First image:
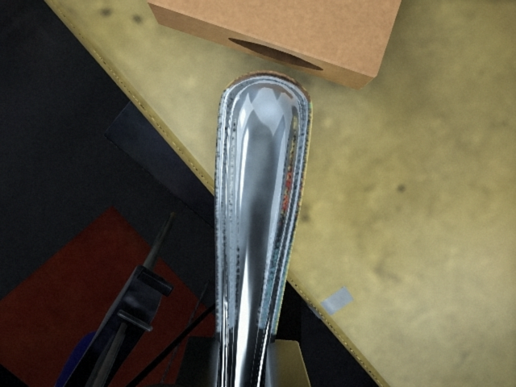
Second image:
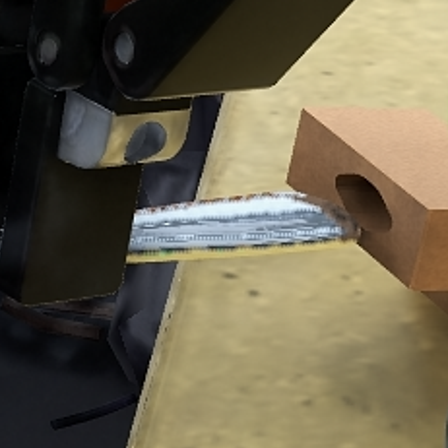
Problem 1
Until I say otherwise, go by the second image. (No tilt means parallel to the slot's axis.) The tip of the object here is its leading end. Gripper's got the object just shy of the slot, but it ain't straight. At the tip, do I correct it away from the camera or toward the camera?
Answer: Toward
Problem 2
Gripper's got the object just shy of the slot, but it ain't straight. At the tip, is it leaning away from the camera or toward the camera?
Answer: Away
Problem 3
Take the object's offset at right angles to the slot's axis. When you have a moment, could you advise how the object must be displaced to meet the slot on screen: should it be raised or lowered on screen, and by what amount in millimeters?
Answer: Raised, 2.4 mm
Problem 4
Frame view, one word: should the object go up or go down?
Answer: up
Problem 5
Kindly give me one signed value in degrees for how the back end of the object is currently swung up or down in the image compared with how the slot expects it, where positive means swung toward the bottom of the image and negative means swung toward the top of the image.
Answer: +5°
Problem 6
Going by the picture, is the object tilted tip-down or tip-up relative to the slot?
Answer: tip-up
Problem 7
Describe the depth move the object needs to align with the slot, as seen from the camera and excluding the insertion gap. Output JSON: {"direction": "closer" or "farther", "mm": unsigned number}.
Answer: {"direction": "closer", "mm": 1.2}
